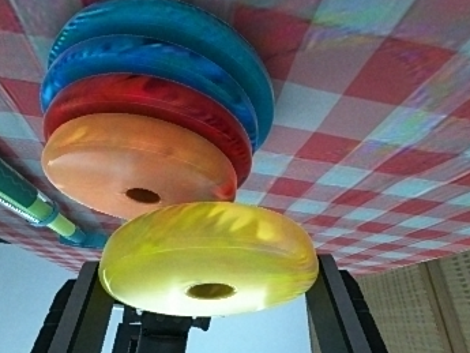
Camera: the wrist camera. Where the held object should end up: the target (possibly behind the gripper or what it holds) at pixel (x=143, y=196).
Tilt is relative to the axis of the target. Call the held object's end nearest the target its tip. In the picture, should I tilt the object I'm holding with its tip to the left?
No
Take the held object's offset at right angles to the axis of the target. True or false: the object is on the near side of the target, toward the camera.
True
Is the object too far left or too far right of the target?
right
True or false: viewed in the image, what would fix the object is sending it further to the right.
False
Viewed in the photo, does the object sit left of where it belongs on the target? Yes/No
No
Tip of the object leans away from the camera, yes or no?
Yes
